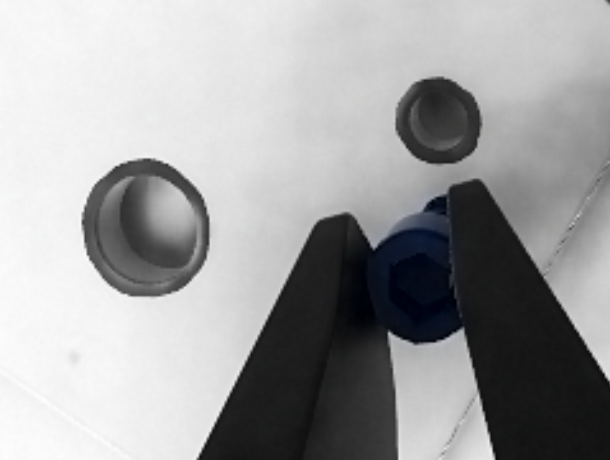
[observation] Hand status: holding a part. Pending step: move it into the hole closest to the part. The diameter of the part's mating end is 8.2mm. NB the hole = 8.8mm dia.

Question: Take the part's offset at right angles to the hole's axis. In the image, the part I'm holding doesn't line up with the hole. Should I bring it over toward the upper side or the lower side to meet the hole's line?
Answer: upper

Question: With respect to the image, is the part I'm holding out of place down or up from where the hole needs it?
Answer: down

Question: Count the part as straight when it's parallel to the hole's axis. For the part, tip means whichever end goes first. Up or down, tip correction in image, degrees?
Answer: Up 2°

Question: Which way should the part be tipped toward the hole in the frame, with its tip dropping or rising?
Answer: rising

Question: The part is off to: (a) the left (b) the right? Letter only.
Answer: b

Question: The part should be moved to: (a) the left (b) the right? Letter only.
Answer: a
